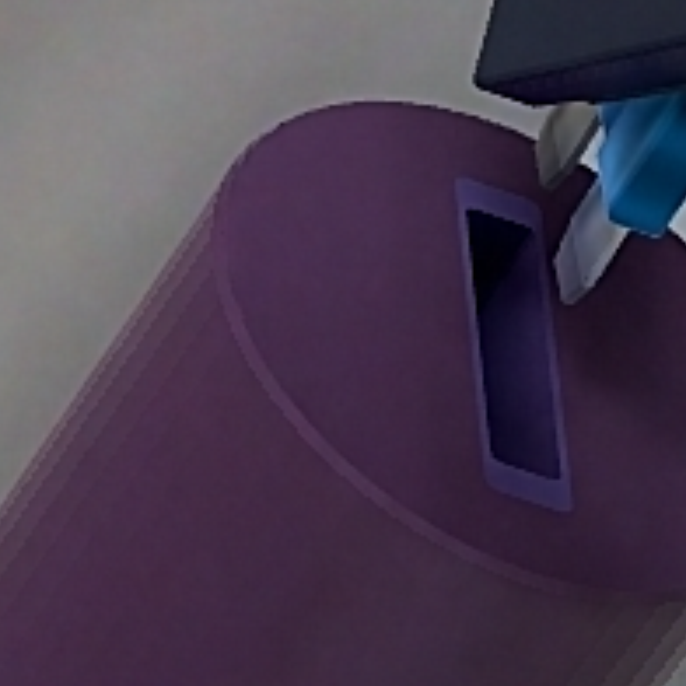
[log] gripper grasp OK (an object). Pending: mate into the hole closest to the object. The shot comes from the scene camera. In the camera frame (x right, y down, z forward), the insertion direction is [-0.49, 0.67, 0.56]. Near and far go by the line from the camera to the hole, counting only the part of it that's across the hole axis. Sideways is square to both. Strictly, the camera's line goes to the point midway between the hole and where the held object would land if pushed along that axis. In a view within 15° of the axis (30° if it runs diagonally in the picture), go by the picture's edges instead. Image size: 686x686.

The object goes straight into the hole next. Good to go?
No. Tilt the object's rear end 3° right and 5° to the near side, pivoting on its leading end. Shift the object 2 mm right and 4 mm to the near side. Then push it straight in.
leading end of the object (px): [552, 225]
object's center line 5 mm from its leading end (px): [598, 153]
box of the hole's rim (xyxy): [465, 205, 562, 482]
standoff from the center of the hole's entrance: 4 mm
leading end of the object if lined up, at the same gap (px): [553, 285]
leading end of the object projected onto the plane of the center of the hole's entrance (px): [512, 282]
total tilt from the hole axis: 5°
